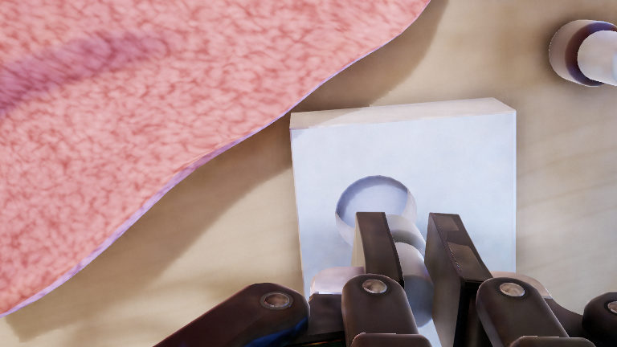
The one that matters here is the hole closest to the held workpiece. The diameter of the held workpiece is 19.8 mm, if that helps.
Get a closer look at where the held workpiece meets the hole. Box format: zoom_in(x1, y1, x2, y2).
zoom_in(280, 147, 480, 347)
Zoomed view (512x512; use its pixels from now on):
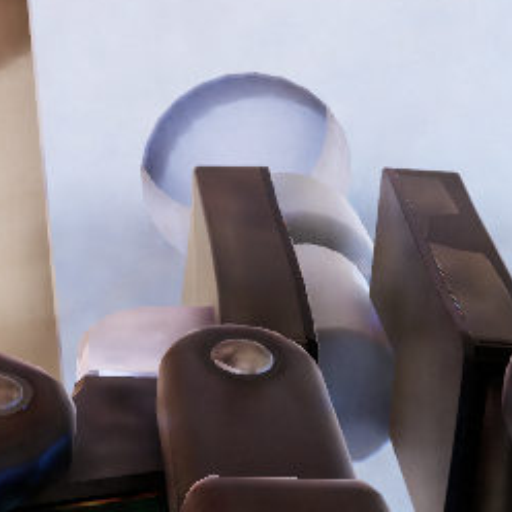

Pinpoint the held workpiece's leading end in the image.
(278, 250)

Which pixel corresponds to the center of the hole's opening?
(246, 173)

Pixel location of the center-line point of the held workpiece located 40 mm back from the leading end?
(330, 393)

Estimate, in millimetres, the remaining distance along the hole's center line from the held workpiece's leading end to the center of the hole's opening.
10.2 mm

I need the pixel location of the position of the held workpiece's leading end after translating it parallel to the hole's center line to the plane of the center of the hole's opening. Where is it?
(268, 220)

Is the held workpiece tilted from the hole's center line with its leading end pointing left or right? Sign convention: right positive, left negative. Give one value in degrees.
-0.4

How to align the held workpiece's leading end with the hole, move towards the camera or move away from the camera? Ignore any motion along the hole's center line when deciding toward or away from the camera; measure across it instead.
Towards

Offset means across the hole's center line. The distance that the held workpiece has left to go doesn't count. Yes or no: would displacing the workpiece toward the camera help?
Yes

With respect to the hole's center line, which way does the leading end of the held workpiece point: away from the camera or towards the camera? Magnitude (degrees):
Away, 1.4°

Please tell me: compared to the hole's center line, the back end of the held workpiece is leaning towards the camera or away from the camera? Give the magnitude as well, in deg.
Towards, 1.4°
